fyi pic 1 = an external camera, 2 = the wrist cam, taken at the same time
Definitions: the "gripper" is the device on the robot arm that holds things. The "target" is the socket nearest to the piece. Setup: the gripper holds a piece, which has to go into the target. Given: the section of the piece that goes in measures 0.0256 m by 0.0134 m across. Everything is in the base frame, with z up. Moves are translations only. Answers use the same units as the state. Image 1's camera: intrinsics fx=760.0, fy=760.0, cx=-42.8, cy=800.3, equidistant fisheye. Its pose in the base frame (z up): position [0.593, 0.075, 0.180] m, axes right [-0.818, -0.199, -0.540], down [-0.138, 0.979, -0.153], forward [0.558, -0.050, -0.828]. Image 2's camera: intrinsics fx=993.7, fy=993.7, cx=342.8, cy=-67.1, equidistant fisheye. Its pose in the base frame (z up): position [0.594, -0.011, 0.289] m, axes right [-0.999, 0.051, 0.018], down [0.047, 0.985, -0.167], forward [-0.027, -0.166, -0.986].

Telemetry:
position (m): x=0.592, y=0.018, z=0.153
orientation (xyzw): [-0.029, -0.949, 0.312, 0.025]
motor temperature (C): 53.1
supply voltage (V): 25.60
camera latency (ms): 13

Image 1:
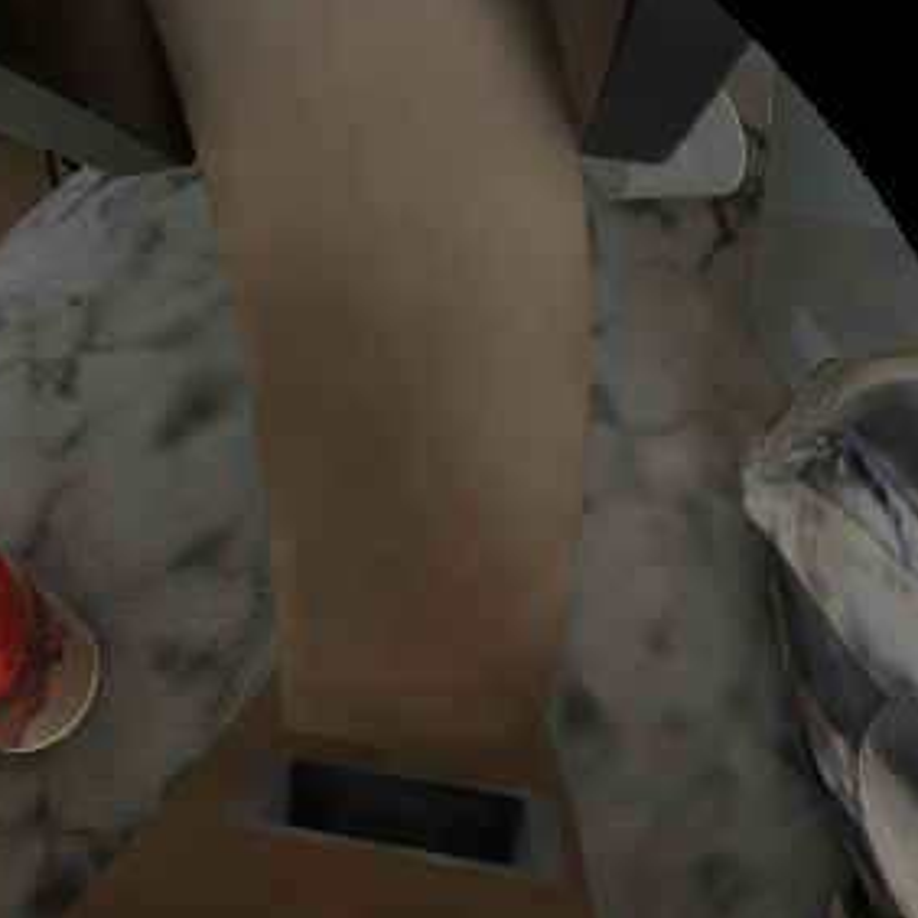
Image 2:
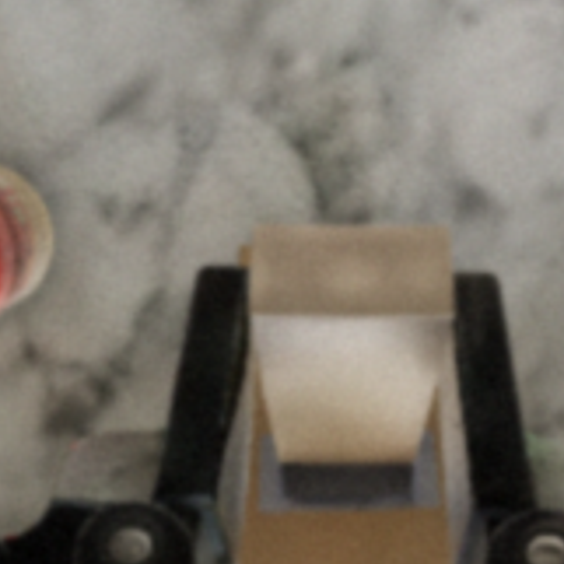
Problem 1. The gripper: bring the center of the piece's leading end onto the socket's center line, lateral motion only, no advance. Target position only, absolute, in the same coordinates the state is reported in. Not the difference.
x=0.592, y=0.020, z=0.155
